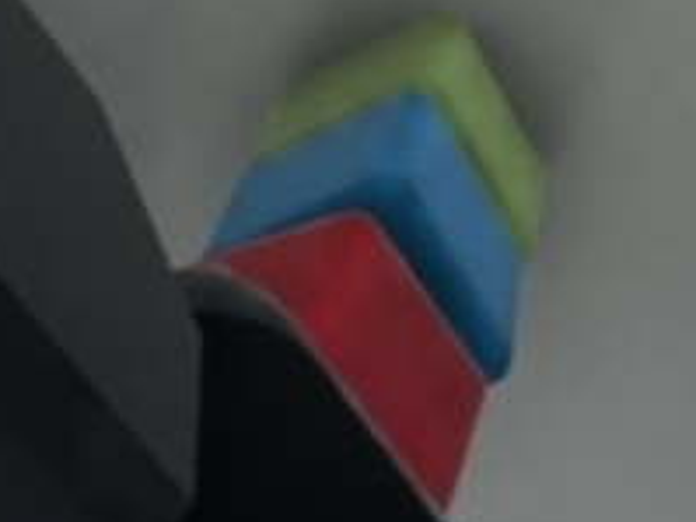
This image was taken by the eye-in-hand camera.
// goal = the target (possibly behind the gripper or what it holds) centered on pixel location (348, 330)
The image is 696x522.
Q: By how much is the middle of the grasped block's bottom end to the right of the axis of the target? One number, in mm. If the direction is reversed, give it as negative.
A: -2.4

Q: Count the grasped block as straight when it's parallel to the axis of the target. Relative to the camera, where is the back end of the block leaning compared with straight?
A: Away from the camera

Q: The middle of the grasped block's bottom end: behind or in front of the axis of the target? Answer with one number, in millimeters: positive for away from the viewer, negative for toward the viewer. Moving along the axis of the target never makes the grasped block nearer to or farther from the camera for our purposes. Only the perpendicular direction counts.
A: -5.4

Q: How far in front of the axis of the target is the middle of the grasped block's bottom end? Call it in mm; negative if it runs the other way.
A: 5.4

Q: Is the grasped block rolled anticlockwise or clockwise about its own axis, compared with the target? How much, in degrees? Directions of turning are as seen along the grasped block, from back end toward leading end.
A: 0°

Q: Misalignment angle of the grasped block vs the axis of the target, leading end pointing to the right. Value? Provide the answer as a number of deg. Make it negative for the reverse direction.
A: 4

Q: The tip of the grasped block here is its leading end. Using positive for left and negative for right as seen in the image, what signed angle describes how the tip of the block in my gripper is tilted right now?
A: -4°

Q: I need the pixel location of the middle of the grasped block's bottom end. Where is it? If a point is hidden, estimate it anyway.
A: (325, 324)

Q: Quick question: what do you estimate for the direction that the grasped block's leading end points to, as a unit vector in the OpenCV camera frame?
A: [0.34, -0.71, 0.62]

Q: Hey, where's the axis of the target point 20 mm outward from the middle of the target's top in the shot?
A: (317, 432)

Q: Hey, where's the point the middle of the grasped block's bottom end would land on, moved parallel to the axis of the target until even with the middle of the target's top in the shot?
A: (339, 279)

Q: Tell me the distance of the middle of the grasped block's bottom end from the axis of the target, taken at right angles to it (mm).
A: 5.9
